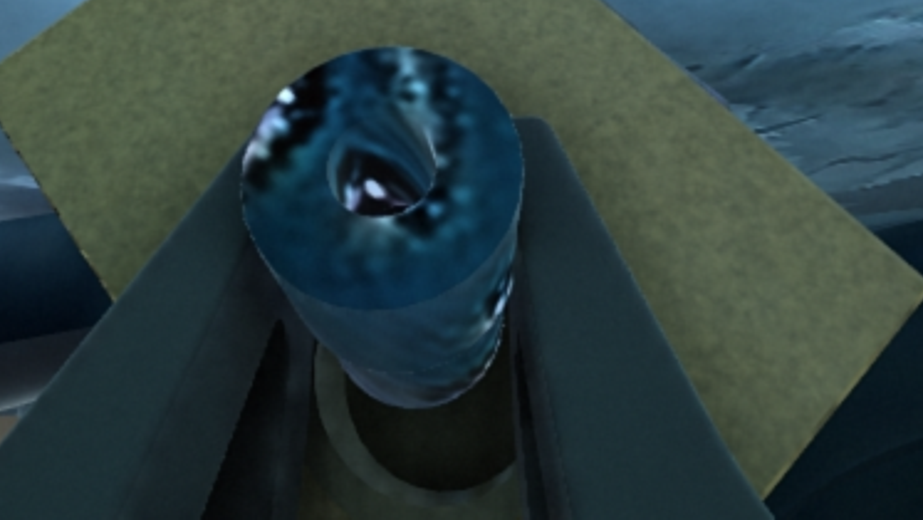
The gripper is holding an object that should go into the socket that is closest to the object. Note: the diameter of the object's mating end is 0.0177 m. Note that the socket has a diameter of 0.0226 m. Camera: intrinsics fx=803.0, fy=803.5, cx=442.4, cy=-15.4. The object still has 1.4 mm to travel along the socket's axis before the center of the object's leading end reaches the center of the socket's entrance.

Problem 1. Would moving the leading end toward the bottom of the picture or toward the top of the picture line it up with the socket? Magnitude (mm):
4.2 mm down
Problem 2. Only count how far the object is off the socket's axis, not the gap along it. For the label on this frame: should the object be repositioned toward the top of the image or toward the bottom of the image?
Bottom
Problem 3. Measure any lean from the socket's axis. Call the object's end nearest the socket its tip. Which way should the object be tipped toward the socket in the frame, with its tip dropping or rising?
rising
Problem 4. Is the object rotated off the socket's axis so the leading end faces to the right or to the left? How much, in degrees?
1.0 degrees left
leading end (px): x=417, y=314
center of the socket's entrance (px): x=433, y=363
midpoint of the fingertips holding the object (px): x=408, y=164
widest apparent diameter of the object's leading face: 180 px
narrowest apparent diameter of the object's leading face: 170 px
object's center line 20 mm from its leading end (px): x=398, y=236
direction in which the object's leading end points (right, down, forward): [0.05, 0.62, 0.79]
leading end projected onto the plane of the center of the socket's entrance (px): x=418, y=315
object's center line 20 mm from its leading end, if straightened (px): x=392, y=283
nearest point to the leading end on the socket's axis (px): x=432, y=363
